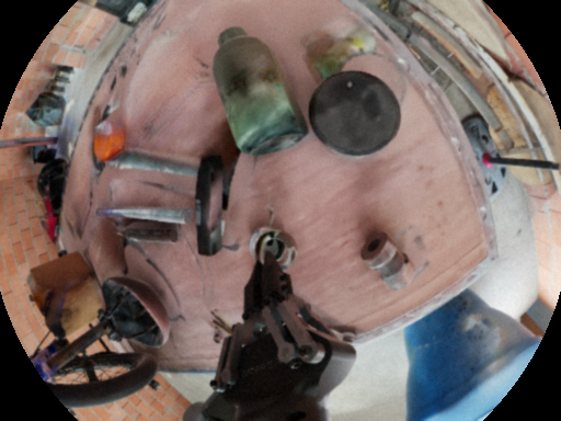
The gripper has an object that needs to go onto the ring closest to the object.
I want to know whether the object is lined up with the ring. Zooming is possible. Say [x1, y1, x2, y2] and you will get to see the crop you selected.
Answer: [220, 180, 330, 290]
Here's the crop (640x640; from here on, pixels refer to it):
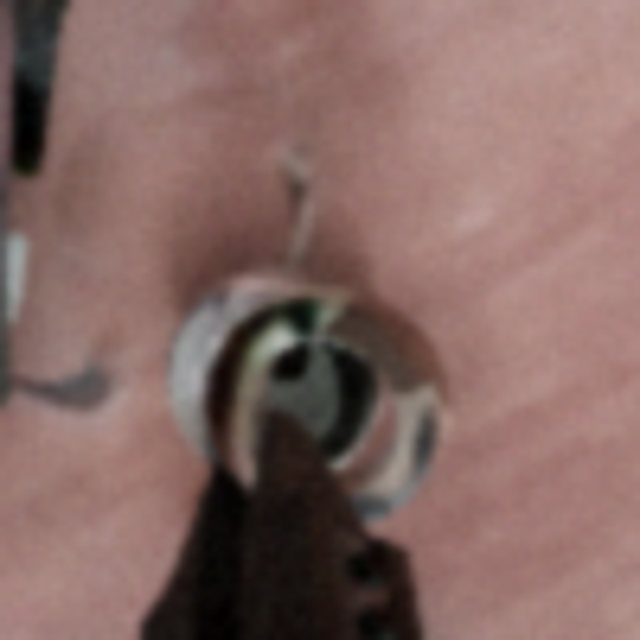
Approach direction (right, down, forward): [0.25, -0.19, 0.95]

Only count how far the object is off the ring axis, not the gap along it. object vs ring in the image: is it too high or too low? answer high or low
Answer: high

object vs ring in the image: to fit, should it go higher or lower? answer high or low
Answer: low
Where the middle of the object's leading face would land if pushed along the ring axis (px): (345, 386)
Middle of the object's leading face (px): (336, 398)
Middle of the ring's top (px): (266, 390)
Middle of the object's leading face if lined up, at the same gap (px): (255, 401)

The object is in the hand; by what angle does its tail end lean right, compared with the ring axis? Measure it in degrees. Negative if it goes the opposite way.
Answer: -0.9
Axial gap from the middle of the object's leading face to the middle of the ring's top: 5.5 mm
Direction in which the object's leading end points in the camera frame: [0.27, -0.10, 0.96]
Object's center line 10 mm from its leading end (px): (318, 416)

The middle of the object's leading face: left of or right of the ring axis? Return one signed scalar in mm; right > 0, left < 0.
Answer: 14.0

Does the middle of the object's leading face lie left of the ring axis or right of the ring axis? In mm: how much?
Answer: Right, 14.0 mm
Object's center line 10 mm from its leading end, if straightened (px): (319, 422)
